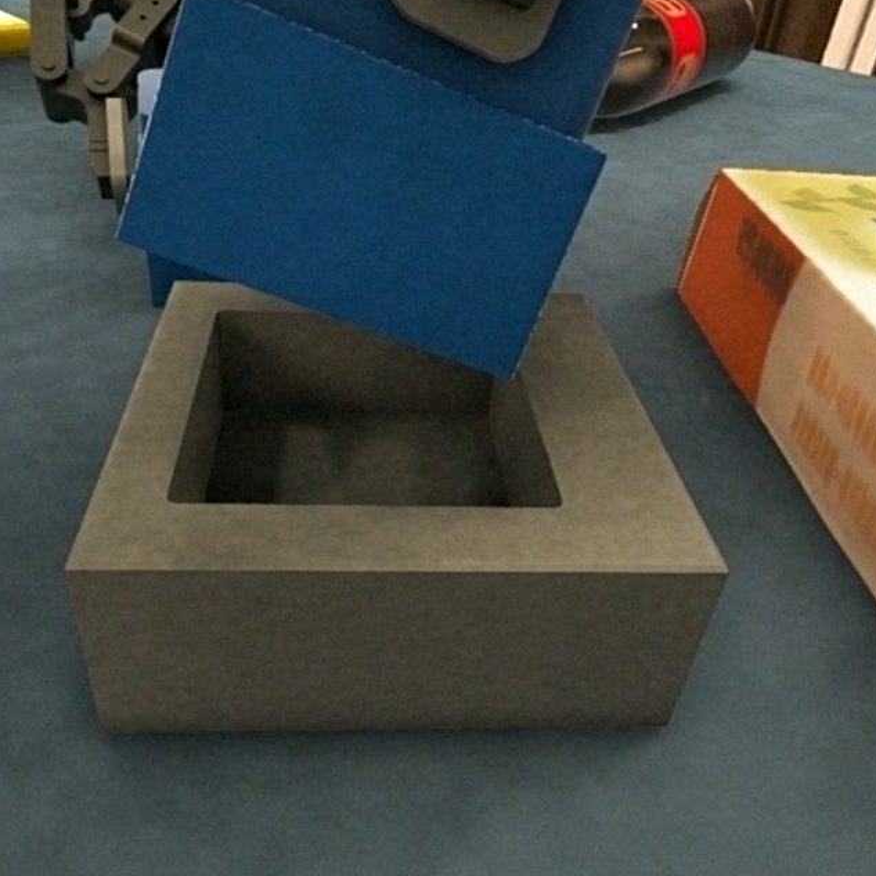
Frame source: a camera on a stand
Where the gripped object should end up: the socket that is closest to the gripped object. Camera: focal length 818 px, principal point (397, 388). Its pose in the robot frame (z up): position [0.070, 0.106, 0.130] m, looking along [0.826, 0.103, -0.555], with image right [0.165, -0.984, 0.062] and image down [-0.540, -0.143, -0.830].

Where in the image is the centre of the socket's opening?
(364, 393)
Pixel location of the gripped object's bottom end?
(326, 276)
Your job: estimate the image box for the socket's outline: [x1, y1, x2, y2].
[164, 309, 565, 508]
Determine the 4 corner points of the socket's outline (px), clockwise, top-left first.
(217, 309), (502, 317), (565, 508), (164, 503)
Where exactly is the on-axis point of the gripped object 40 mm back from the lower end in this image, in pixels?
(402, 63)
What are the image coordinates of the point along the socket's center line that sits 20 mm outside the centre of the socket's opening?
(369, 302)
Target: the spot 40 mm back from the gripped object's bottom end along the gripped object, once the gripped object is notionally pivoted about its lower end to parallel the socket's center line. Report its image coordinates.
(329, 51)
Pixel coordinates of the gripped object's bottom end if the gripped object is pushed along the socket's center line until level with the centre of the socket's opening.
(324, 369)
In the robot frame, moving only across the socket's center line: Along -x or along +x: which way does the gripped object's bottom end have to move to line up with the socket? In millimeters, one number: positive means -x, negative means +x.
6.6
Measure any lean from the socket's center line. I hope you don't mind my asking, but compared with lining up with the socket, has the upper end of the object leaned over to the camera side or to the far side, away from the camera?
Far side
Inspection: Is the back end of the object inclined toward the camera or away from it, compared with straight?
The back end is inclined 16° away from the camera.
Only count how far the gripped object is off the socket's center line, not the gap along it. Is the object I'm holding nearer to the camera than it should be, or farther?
It's farther than it should be.
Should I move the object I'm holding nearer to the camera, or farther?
I should move it nearer.
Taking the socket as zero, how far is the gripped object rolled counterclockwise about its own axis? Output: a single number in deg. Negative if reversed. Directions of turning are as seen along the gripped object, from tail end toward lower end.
-3
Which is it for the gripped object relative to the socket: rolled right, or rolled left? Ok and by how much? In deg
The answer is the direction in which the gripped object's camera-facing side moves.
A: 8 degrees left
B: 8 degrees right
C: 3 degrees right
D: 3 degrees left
D
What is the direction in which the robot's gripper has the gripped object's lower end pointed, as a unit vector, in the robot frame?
[-0.32, 0.25, -0.91]
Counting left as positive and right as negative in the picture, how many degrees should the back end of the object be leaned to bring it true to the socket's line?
18°
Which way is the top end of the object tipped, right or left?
It's tipped right.
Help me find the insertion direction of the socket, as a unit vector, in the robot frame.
[0.00, 0.00, -1.00]
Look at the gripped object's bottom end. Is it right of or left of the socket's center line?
left
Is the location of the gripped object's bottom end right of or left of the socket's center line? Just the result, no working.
left
